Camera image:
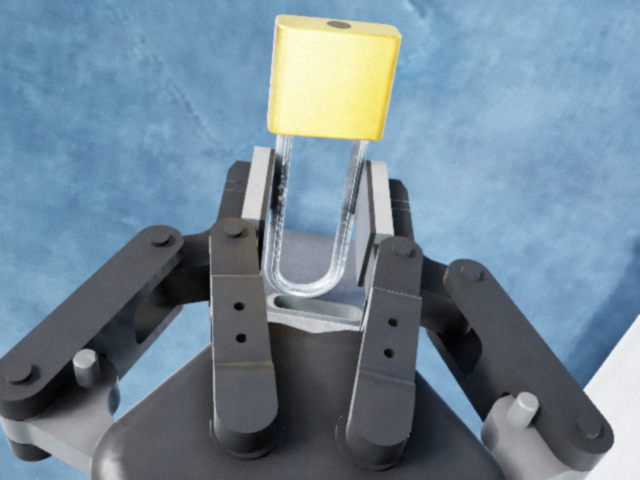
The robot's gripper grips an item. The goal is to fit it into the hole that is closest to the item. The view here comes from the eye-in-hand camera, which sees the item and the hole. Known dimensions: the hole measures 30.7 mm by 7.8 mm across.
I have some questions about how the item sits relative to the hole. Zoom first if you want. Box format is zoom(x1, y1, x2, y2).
zoom(120, 40, 460, 380)
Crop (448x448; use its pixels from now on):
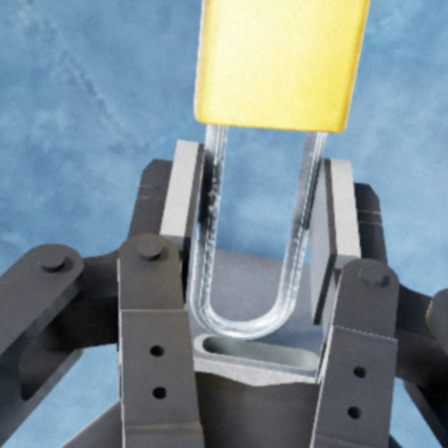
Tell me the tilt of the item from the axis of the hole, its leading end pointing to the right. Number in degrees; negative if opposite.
0.8
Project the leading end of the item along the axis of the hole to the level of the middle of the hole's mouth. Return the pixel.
(236, 343)
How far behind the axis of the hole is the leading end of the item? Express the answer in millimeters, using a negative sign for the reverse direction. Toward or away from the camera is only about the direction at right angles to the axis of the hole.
1.8
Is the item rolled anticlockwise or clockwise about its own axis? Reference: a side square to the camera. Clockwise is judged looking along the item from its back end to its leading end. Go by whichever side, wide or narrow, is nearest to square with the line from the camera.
anticlockwise
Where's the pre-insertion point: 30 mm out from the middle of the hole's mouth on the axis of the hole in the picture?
(271, 263)
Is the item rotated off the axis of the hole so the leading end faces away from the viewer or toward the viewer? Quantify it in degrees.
0.4 degrees toward
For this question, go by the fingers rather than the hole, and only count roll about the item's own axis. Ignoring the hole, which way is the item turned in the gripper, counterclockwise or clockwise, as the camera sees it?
It's turned counterclockwise in the gripper.
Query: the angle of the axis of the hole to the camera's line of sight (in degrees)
50.4
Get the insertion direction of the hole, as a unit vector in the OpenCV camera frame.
[-0.13, 0.82, 0.56]
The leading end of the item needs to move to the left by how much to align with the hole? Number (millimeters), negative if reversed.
-5.8
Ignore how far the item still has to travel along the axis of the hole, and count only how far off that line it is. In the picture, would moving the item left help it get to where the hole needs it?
No
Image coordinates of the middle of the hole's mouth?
(256, 351)
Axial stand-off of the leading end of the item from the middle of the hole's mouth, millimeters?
2.1 mm
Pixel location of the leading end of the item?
(237, 338)
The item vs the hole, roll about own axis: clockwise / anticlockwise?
anticlockwise
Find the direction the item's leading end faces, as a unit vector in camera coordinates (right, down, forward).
[-0.12, 0.83, 0.55]
